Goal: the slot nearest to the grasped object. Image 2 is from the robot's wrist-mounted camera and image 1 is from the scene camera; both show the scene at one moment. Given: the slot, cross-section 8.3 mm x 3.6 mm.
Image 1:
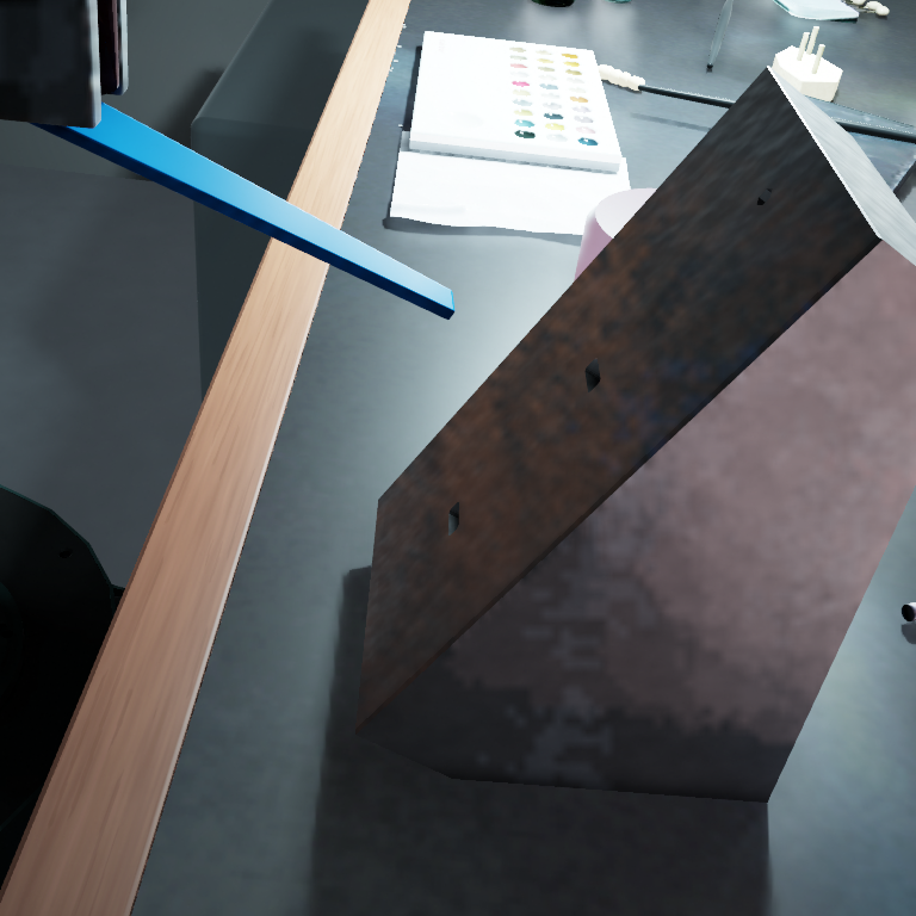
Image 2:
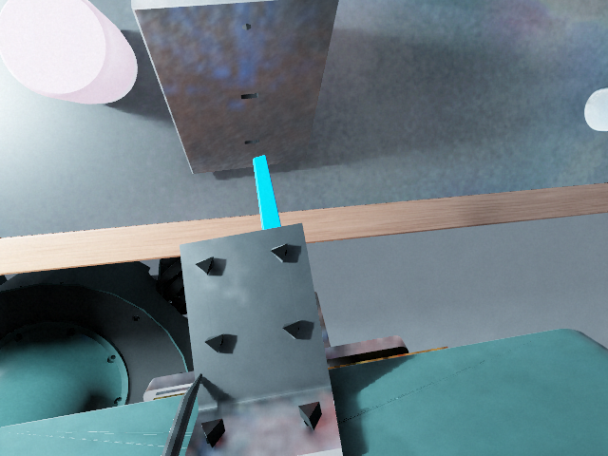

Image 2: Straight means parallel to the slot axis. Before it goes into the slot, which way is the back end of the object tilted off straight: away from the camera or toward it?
The back end is tilted 6° away from the camera.
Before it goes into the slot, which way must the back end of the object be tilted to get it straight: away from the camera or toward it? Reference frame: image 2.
The back end must be tilted 6° toward the camera.
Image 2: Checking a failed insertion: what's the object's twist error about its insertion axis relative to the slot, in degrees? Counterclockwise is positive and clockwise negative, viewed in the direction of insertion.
-9°
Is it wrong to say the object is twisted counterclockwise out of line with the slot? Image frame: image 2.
Yes
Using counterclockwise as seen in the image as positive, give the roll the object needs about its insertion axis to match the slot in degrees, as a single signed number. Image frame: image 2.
9
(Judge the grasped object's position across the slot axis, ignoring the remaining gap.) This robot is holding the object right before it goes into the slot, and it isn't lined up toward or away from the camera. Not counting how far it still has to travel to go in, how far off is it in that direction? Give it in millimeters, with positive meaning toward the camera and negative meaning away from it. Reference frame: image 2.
-3.7 mm
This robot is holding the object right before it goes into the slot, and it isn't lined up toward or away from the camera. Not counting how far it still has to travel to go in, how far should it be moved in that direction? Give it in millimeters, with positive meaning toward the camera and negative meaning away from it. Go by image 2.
+3.7 mm
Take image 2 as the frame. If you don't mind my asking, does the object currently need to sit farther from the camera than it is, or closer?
closer
